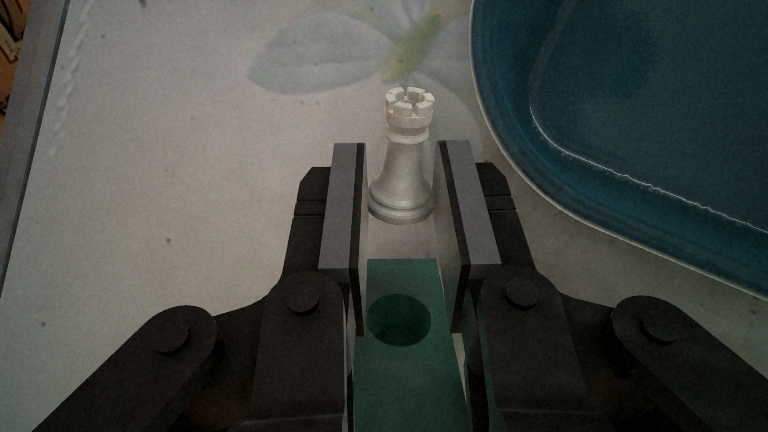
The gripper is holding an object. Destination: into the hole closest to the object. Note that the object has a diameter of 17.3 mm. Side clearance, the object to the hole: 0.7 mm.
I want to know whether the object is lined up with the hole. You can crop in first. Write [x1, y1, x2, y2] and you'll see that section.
[190, 72, 550, 432]
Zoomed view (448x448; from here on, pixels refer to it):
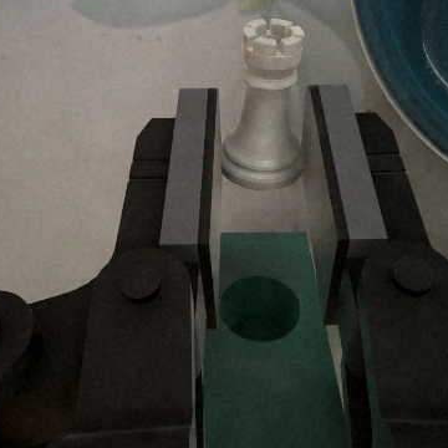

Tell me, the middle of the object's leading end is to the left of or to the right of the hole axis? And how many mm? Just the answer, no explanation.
2.7 mm left

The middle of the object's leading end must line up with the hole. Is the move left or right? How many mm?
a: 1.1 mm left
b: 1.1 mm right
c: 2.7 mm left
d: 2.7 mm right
d

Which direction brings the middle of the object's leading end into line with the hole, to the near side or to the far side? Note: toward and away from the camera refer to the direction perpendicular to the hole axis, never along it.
Near side

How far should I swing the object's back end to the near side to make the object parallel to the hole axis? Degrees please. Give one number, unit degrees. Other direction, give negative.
-0.5

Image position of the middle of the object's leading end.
[260, 165]

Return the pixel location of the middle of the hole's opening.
[259, 306]

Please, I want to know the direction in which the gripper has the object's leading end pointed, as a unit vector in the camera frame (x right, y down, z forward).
[-0.06, 0.78, 0.63]

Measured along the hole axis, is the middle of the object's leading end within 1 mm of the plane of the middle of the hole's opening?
No

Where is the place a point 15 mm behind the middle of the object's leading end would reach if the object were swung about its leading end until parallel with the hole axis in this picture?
[265, 100]

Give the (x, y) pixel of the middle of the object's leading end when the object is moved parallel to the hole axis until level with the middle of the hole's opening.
[250, 281]

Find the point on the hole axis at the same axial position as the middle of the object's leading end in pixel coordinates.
[271, 189]
